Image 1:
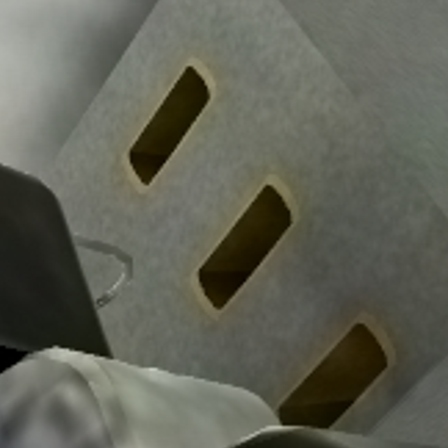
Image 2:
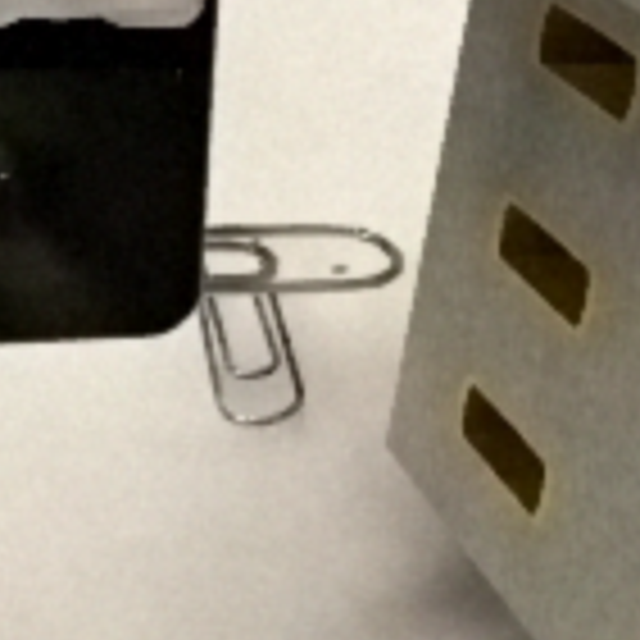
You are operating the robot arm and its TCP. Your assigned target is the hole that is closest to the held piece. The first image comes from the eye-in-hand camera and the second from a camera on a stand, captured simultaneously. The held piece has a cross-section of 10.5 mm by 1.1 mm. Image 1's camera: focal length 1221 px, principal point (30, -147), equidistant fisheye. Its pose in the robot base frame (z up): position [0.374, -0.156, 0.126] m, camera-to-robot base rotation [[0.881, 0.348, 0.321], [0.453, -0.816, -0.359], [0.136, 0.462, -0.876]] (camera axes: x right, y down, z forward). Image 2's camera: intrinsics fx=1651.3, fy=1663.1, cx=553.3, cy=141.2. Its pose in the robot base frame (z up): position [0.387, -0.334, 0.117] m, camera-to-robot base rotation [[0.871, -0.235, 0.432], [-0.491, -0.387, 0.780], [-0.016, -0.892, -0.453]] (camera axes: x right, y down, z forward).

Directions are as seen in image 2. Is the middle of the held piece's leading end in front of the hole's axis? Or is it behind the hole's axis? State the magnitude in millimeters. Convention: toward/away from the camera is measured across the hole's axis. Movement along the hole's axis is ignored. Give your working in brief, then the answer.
Image 2: leading end at (403, 255), hole at (542, 262)
Image 1: leading end at (121, 291), hole at (243, 248)
Let g be the gap along the axis, d the offset away from image 2's camera, and s the offset downward in image 2
s ≈ -1.2 mm
In image 2 it looks 11.3 mm out along the axis: 0.85 g + 0.52 d = 11.3
In image 1 it looks 4.7 mm across the axis (down is positive): -0.95 d - 0.32 s = 4.7
Solving: g = 16.1 mm, d = -4.5 mm
=> In front, 4.5 mm
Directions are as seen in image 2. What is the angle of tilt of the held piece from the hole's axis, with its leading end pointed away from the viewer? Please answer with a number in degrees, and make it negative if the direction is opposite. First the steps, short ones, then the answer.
If it were straight, the held piece would be seen about 63° from end-on
It's seen about 75° from end-on
Its back end leans 75 - 63 = 12° away from the viewer, so its leading end points toward the viewer
=> -12
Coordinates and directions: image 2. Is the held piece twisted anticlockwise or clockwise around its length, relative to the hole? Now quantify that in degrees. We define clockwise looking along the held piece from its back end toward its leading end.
Clockwise, 1 deg
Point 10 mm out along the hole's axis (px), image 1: (172, 246)
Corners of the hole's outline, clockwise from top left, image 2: (508, 196), (592, 271), (578, 332), (496, 253)
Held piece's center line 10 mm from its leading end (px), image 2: (280, 258)
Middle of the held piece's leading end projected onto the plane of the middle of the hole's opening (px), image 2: (568, 247)
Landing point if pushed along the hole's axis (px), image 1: (239, 292)
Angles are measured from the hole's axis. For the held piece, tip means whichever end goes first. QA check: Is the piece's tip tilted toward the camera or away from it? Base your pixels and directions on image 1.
The tip is tilted 6° away from the camera.
